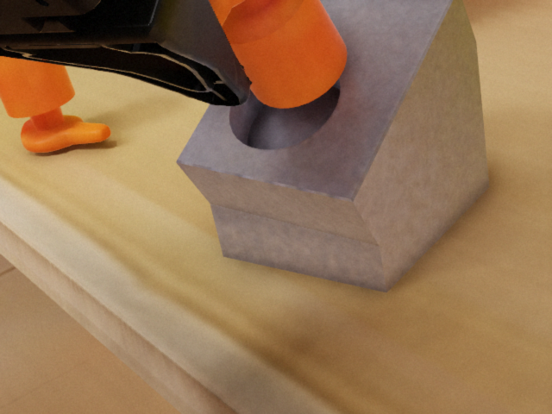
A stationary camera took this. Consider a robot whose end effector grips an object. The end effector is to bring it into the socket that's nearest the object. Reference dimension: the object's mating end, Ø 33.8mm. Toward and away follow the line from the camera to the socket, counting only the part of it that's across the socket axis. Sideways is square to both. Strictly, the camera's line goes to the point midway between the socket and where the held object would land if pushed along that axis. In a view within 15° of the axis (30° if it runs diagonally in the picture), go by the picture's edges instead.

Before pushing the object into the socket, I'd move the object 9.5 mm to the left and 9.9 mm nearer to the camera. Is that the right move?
Yes. It's already straight, so go ahead.
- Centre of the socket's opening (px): (283, 101)
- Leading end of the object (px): (297, 66)
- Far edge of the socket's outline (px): (263, 66)
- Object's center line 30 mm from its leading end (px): (260, 1)
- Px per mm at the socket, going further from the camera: 2.2
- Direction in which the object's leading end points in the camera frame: [0.38, 0.52, 0.76]
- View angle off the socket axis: 46°

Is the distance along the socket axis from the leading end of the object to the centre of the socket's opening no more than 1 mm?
Yes
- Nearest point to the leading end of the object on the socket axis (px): (283, 100)
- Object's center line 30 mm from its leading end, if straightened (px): (260, 1)
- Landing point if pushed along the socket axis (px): (298, 67)
